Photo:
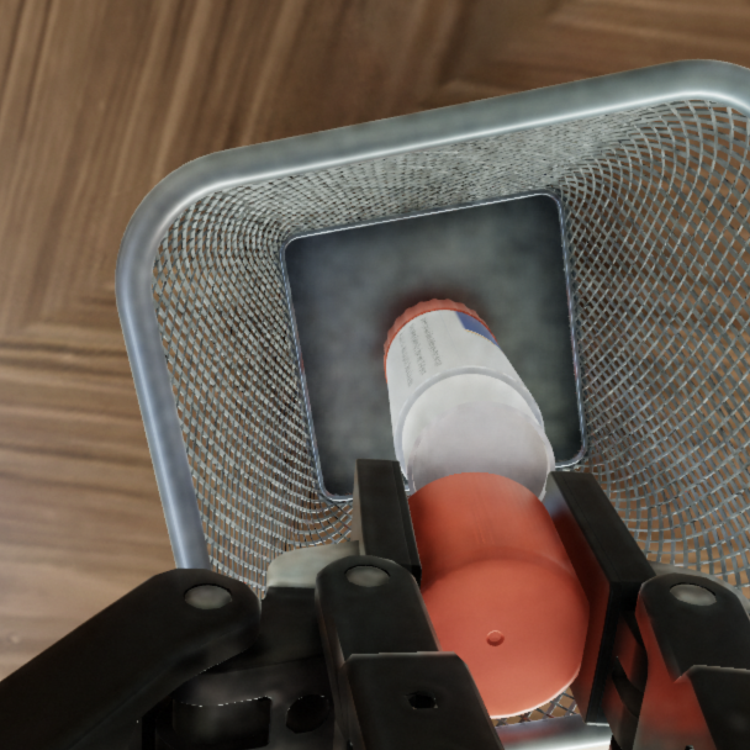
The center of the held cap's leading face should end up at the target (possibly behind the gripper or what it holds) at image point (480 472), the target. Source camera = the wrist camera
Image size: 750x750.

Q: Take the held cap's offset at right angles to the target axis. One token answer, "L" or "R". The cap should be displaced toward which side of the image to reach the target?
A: R
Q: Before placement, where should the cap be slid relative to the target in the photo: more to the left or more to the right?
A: It should be slid more to the right.
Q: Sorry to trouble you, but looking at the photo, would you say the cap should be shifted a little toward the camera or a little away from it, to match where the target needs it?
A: toward
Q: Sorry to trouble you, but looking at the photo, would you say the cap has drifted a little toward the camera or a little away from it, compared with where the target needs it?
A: away
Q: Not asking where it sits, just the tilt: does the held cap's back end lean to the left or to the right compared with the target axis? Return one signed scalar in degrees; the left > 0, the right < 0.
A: 0
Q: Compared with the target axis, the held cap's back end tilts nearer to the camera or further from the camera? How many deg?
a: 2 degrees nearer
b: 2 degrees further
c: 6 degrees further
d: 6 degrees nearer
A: c
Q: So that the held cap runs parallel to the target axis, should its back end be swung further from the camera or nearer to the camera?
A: nearer
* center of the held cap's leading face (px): (470, 550)
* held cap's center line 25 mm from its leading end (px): (494, 635)
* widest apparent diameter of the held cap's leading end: 173 px
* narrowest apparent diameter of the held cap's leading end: 152 px
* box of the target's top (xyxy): [407, 401, 554, 541]
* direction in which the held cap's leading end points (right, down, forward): [0.01, -0.37, 0.93]
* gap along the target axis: 4 mm
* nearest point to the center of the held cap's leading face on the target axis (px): (483, 480)
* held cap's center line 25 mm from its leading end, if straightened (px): (488, 619)
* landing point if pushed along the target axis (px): (467, 540)
